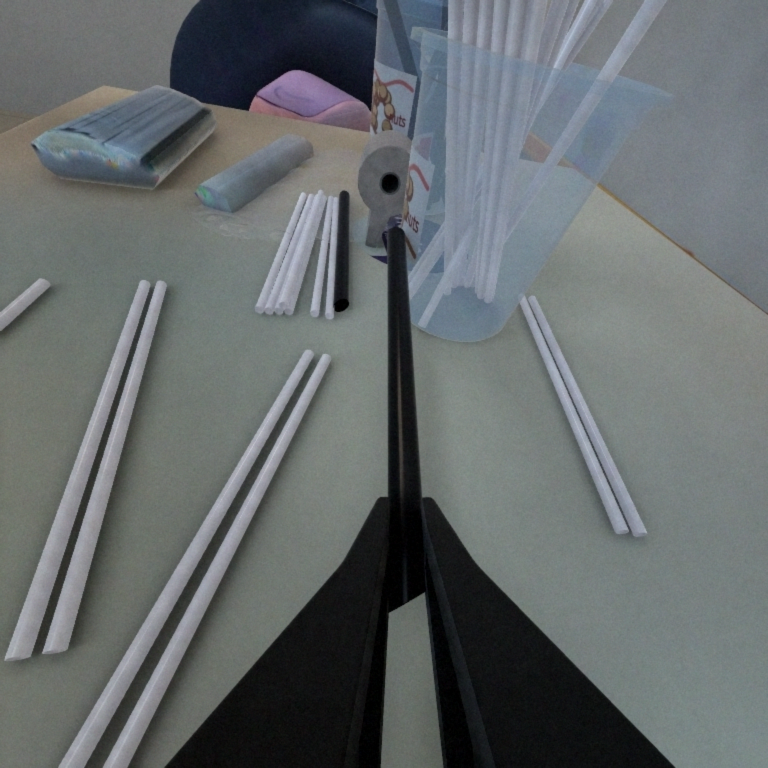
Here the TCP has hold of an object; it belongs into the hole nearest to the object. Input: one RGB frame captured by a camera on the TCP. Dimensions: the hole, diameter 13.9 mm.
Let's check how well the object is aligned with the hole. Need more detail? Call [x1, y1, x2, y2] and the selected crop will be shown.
[290, 140, 450, 300]
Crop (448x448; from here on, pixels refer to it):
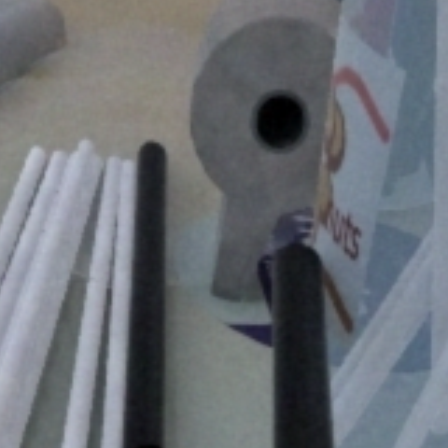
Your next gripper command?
Swing the object's rear end 2° towards the camera, pivoting on its leading end. Move the object 3.4 mm left. Then slide it straight in.
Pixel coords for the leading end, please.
[297, 268]
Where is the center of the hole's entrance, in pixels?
[280, 122]
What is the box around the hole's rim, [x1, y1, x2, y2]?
[256, 95, 304, 148]
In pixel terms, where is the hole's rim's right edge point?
[304, 121]
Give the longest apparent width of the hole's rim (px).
53 px
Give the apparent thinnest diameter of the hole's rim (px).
48 px
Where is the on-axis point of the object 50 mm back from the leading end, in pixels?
[301, 396]
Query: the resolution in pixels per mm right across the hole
3.4
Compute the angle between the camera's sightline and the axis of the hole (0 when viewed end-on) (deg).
18°
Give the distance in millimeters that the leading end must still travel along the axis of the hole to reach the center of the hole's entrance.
93.3 mm
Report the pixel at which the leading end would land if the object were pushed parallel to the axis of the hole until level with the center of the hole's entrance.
[291, 121]
